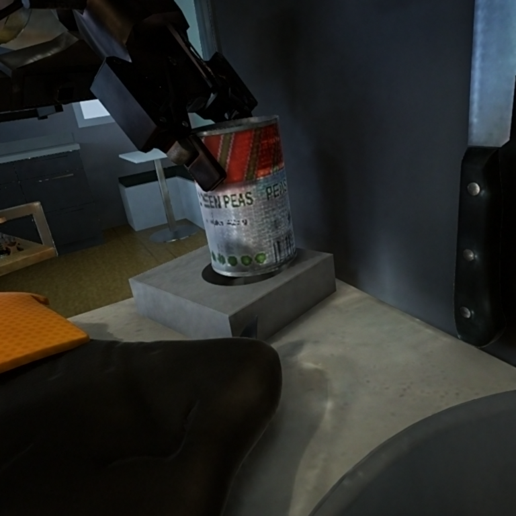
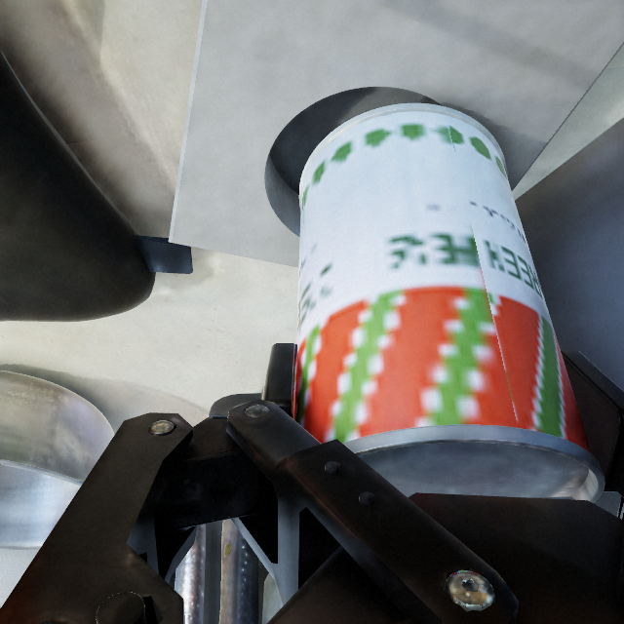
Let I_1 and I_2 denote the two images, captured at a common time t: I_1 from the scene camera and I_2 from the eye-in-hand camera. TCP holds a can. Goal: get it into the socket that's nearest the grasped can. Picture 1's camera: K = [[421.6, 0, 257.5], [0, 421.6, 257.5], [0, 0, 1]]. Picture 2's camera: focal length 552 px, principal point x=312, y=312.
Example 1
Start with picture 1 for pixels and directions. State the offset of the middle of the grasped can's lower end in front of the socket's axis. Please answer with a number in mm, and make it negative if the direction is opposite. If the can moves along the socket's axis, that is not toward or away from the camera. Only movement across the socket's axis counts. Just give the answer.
-8.7

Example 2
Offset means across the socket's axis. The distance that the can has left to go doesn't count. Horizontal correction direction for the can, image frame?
left

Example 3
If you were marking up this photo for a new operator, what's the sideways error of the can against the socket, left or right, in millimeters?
Right, 8.9 mm

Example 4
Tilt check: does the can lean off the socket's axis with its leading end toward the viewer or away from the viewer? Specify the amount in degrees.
Away, 1 deg

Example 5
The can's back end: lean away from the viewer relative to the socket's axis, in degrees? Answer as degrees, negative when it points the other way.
-1

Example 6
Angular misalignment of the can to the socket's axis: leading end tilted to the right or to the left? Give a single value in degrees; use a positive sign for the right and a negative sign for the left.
1
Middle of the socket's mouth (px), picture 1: x=245, y=266
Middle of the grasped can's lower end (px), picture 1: x=254, y=257
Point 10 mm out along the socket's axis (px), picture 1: x=243, y=255
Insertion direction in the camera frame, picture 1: [0.15, 0.92, 0.36]
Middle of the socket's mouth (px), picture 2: x=367, y=182
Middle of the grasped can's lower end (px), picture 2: x=400, y=194
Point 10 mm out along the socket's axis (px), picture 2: x=369, y=200
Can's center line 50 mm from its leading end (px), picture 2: x=413, y=300
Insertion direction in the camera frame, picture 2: [-0.01, -0.80, 0.61]
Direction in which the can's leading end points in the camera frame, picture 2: [0.01, -0.80, 0.60]
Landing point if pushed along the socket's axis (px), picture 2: x=399, y=188
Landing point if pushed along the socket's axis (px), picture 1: x=254, y=261
